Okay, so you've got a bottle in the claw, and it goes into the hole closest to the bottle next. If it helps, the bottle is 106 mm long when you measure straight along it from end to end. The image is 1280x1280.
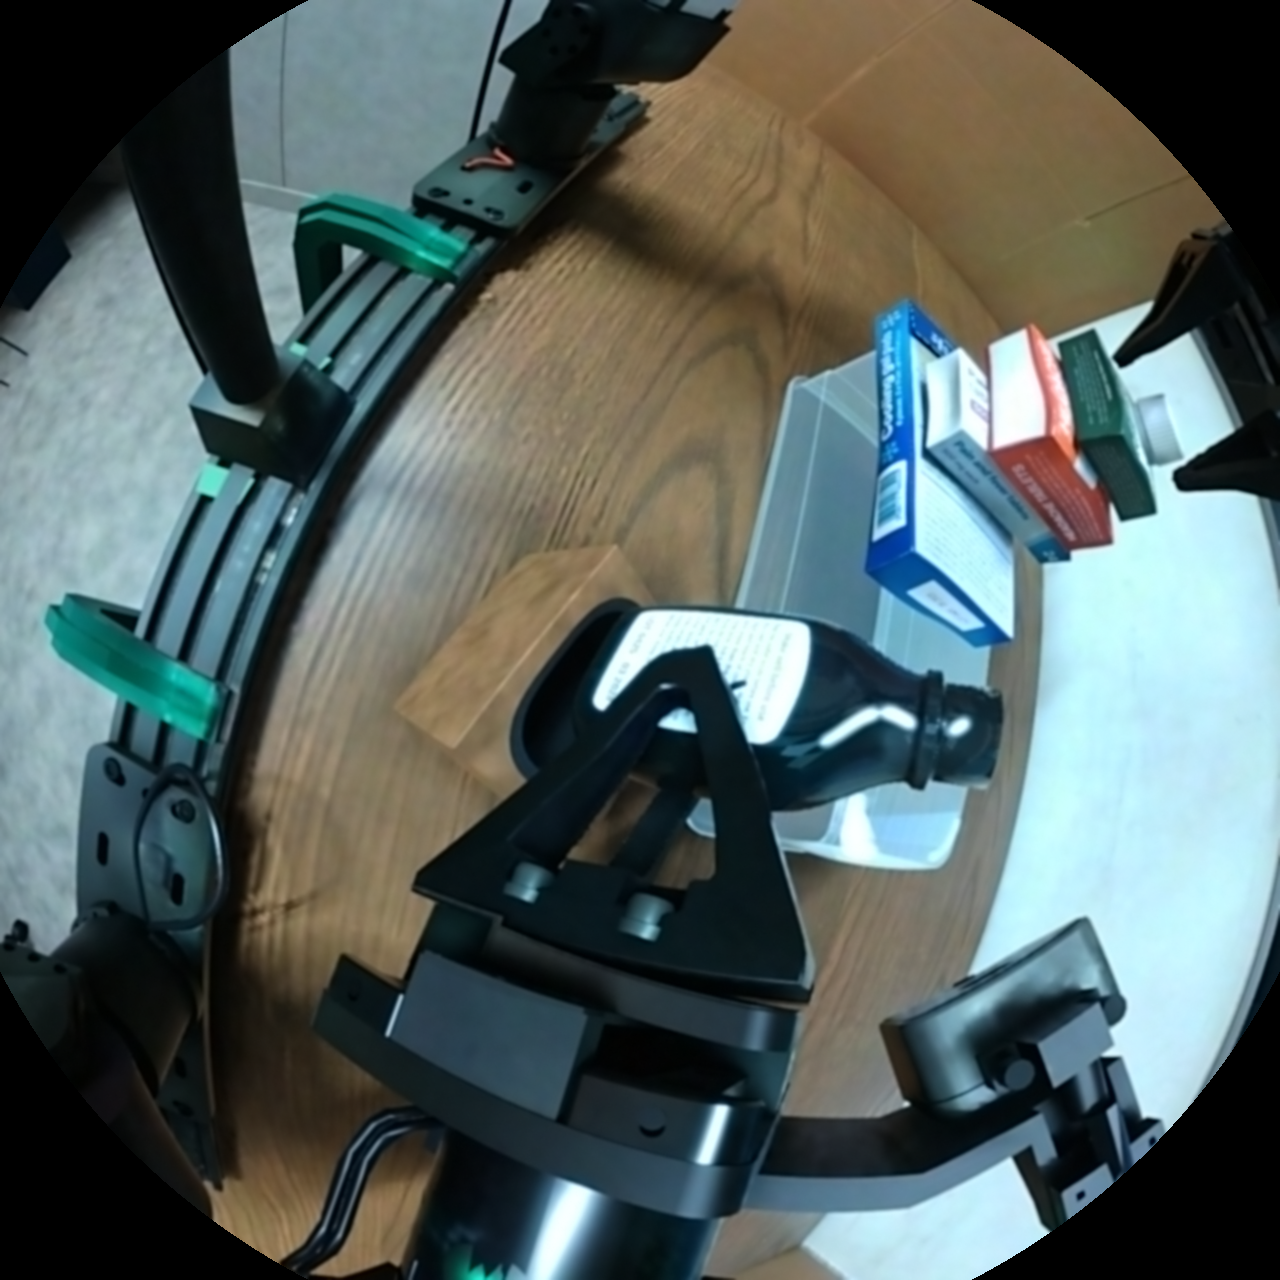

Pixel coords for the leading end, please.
(614, 681)
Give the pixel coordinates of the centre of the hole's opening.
(593, 694)
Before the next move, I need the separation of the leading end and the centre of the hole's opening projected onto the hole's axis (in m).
0.006
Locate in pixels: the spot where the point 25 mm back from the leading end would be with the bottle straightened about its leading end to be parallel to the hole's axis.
(676, 693)
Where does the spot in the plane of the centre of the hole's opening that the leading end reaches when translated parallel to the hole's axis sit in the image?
(601, 678)
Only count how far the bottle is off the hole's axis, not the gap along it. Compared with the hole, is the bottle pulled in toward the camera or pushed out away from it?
Pushed out
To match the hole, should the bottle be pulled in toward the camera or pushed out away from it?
Pulled in
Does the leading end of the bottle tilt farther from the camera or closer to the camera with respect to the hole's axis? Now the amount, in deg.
14.7° closer
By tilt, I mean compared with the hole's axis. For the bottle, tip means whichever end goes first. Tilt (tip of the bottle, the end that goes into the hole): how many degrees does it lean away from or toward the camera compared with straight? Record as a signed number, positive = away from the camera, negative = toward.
-14.7°
